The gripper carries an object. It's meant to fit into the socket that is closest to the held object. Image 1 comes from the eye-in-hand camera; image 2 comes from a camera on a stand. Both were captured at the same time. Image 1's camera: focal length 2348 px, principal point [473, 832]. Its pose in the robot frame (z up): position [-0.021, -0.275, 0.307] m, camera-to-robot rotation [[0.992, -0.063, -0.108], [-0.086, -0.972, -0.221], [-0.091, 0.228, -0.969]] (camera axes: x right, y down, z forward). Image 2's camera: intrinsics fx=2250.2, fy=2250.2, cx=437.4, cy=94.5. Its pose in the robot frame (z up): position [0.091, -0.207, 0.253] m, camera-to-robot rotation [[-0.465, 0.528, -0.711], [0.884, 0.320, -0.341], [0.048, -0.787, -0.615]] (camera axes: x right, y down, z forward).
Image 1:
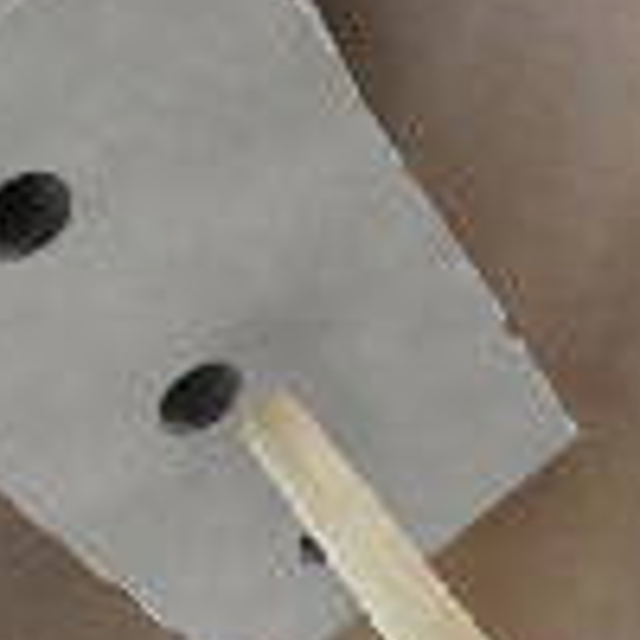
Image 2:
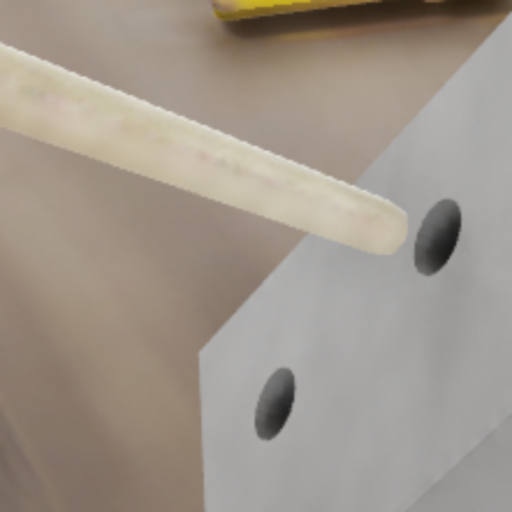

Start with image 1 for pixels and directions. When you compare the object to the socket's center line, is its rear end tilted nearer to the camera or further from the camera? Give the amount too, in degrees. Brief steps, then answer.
Leading end at [261, 407]
20 mm back along its center line: [381, 568]
If it were straight, that would be at [382, 566]
The difference has a component of 0.7 px further from the camera
At about 6.18 px/mm, that's 0.7 / 6.18 = 0.1 mm
Its rear end leans asin(0.1 / 20) = 0° that way
So: 0 degrees
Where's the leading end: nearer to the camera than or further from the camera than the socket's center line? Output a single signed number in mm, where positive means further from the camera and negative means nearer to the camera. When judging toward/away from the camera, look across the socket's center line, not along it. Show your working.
Image 1: leading end at [261, 407], socket at [199, 398]
Image 2: leading end at [400, 234], socket at [437, 237]
Let g be the gap along the axis, d the offset away from image 1's camera, and s the offset to the right in image 1
s ≈ 3.8 mm
In image 1 it looks 3.7 mm out along the axis: 0.8 g + 0.59 d - 0.01 s = 3.7
In image 2 it looks 1.1 mm across the axis (down is positive): 0.7 d + 0.72 s = 1.1
Solving: g = 6.4 mm, d = -2.3 mm
So: -2.3
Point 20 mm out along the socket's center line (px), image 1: [315, 553]
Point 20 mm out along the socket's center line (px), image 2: [271, 174]
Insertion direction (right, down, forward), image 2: [0.82, 0.34, 0.47]
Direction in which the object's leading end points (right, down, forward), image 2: [0.82, 0.34, 0.46]
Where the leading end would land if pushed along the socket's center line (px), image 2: [453, 254]
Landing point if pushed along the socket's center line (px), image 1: [224, 358]
